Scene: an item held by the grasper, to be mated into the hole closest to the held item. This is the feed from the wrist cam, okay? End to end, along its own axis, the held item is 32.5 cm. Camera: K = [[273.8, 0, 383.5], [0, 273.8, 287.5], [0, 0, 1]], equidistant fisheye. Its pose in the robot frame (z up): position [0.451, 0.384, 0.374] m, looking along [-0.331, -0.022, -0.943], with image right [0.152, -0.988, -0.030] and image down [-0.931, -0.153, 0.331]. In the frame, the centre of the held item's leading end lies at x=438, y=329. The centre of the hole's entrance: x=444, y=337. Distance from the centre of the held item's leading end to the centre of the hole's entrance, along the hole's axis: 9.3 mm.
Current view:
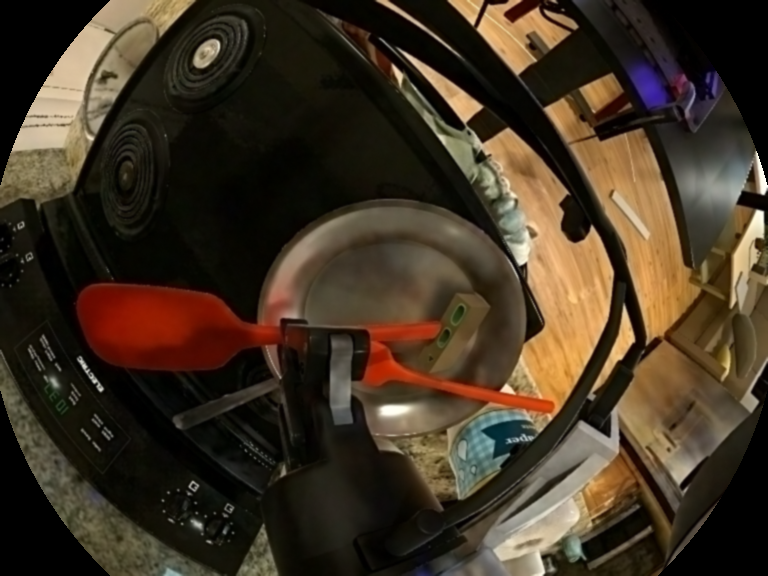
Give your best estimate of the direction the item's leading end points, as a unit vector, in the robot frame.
[-0.10, -0.84, -0.53]
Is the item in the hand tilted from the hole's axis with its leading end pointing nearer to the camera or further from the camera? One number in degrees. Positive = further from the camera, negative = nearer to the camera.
-4
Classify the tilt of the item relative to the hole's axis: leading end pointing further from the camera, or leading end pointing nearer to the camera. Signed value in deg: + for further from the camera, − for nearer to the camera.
-4
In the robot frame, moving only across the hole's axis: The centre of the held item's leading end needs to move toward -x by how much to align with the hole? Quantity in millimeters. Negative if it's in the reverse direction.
8.1
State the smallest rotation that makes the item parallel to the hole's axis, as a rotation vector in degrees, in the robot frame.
[4, 1, -2]
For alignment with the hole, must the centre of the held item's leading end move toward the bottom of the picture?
yes
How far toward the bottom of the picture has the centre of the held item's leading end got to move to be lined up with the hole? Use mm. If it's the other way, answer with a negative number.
9.2
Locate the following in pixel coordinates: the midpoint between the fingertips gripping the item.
x=291, y=333
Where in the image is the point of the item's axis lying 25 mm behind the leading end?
x=420, y=330
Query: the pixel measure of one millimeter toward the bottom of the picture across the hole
0.9
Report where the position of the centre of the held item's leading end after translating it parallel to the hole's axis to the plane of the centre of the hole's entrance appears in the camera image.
x=443, y=329
